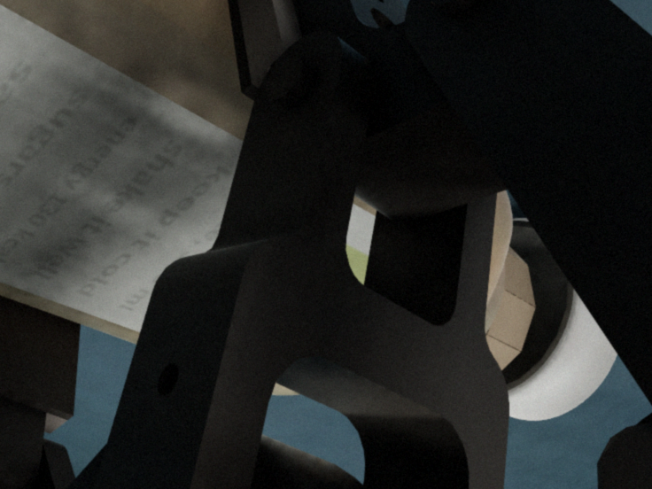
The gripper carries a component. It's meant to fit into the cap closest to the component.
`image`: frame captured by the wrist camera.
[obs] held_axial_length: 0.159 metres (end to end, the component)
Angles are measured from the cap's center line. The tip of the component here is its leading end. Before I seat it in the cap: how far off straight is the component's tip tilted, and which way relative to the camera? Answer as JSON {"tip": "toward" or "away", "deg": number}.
{"tip": "away", "deg": 11.0}
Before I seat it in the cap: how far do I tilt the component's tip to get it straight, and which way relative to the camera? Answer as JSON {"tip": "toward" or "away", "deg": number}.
{"tip": "toward", "deg": 11.0}
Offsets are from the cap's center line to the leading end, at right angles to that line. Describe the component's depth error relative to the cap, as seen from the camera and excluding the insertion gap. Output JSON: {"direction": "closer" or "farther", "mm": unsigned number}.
{"direction": "farther", "mm": 3.0}
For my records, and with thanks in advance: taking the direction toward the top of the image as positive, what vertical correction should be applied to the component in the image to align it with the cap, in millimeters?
+4.2 mm
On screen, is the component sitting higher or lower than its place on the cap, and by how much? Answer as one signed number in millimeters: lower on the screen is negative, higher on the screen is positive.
-4.2 mm
